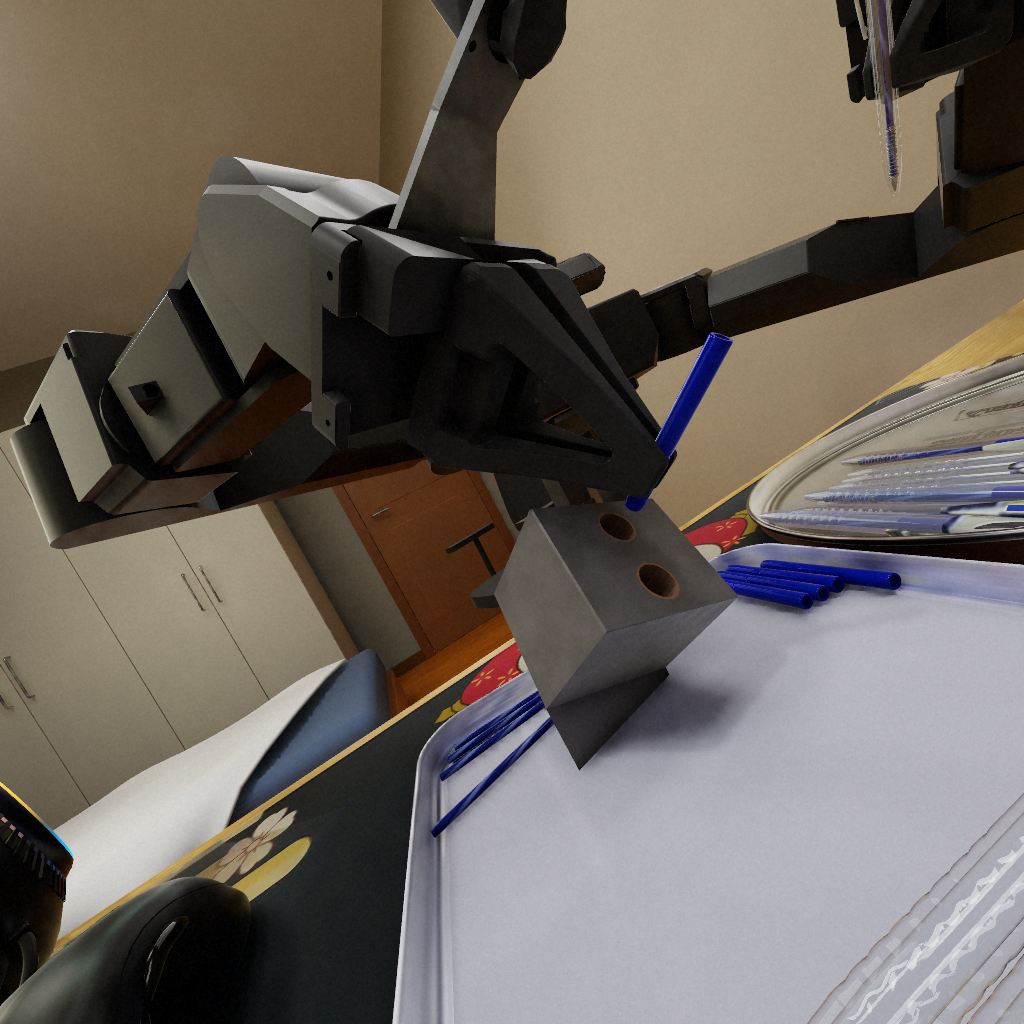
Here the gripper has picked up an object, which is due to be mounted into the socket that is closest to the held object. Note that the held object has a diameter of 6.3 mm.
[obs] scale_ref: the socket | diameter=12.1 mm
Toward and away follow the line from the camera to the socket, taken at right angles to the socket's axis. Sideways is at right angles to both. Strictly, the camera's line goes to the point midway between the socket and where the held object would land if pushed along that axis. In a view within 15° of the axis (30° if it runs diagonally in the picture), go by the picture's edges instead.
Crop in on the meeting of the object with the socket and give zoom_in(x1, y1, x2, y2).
zoom_in(550, 410, 720, 580)
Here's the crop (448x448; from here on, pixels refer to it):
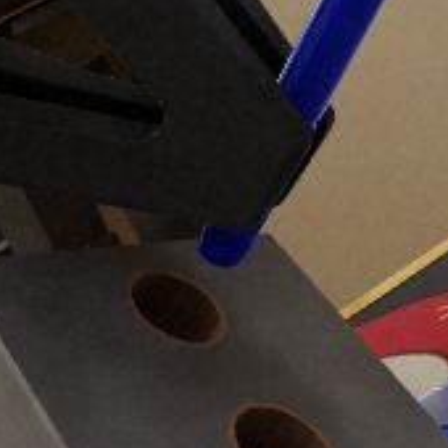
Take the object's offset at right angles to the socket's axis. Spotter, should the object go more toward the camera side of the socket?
Yes
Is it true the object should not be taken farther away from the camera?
Yes
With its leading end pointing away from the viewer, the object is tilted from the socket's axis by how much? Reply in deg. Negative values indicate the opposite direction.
-1
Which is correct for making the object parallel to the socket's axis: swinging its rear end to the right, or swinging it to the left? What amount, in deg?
Right, 4°
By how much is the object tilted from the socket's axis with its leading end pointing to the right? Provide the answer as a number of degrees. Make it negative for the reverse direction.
4
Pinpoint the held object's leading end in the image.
(216, 257)
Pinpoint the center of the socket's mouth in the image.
(176, 307)
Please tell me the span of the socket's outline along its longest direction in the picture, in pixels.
99 px
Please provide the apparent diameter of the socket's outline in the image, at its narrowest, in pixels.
55 px
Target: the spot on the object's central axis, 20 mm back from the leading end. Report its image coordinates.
(286, 123)
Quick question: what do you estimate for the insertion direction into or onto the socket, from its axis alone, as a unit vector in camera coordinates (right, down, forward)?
[-0.28, 0.72, 0.63]
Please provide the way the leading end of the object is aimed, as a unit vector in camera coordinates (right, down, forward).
[-0.23, 0.76, 0.61]
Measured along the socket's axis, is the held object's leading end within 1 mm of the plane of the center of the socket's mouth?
No
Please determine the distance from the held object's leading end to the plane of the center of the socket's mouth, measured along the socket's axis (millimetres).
6.6 mm
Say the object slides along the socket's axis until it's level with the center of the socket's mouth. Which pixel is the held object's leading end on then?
(192, 294)
